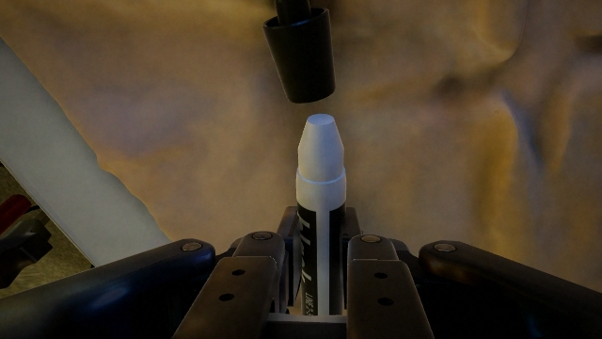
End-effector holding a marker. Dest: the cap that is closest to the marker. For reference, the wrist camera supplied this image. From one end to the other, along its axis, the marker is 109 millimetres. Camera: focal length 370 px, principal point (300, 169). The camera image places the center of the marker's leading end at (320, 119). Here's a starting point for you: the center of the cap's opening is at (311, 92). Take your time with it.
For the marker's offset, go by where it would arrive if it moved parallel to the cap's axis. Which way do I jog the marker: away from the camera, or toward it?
away
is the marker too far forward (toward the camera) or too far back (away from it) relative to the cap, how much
too far forward, 10 mm
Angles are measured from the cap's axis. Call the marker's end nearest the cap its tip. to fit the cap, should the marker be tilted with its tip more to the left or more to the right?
left
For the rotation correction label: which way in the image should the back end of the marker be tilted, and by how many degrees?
Right, 10.5°
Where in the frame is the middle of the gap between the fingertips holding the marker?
(321, 232)
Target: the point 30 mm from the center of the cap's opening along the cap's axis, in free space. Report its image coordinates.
(328, 170)
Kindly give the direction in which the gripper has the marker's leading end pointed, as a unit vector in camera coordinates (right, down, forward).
[-0.04, -0.84, -0.54]
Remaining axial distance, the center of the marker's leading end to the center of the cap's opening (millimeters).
5 mm
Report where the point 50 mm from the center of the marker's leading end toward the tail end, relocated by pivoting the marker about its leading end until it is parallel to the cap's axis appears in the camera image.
(346, 239)
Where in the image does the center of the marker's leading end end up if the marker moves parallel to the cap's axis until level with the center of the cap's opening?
(317, 104)
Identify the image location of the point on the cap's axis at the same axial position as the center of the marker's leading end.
(314, 106)
